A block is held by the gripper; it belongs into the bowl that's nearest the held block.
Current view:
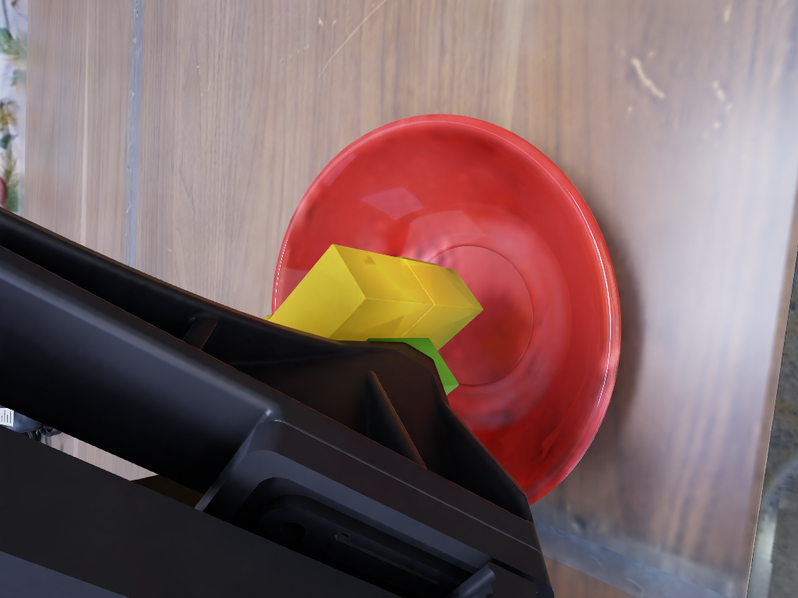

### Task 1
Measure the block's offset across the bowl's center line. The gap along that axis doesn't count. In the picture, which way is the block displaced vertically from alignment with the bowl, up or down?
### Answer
Down
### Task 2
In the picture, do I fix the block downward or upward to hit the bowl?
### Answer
Fix it upward in the picture.
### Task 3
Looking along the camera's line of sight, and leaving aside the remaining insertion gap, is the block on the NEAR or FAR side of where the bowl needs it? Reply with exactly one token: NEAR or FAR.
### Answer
NEAR
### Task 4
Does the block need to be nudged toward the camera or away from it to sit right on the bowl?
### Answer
Away from it
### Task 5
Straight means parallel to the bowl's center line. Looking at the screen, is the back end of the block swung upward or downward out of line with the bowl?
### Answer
upward
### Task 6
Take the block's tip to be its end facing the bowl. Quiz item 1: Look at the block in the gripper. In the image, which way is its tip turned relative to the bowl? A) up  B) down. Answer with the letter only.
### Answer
B
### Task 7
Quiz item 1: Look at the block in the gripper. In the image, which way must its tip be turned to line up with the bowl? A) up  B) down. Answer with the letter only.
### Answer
A
